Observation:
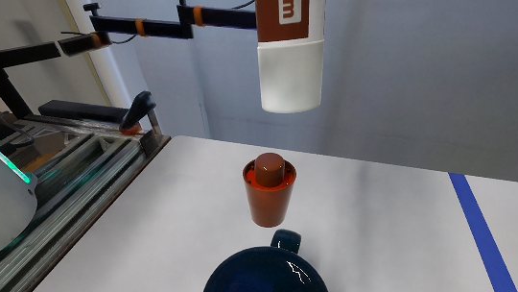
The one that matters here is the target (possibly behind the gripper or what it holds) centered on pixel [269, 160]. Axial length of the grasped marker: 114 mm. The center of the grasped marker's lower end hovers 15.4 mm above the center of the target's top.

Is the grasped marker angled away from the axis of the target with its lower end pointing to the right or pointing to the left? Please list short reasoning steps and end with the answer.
Lower end at [290, 105]
20 mm back along its center line: [290, 23]
If it were straight, that would be at [298, 25]
The difference has a component of 7.8 px to the left
At about 3.99 px/mm, that's 7.8 / 3.99 = 2.0 mm
Its tail end leans asin(2.0 / 20) = 6° that way, so its lower end points to the right
Final answer: right
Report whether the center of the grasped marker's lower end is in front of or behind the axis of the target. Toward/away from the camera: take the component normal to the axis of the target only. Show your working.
Lower end at [290, 105], target at [269, 160]
Gap along the axis ≈ 15.4 mm
Pushed straight on, it lands at [286, 147]
Its miss has a component of 12.9 px away from the viewer
Scale that way ≈ 1.72 px/mm
Offset = 12.9 / 1.72 = 7.5 mm
Final answer: behind
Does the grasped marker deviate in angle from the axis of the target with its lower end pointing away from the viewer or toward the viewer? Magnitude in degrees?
toward, 11 degrees
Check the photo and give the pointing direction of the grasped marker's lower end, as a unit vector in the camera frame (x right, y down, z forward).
[0.10, 0.80, 0.59]
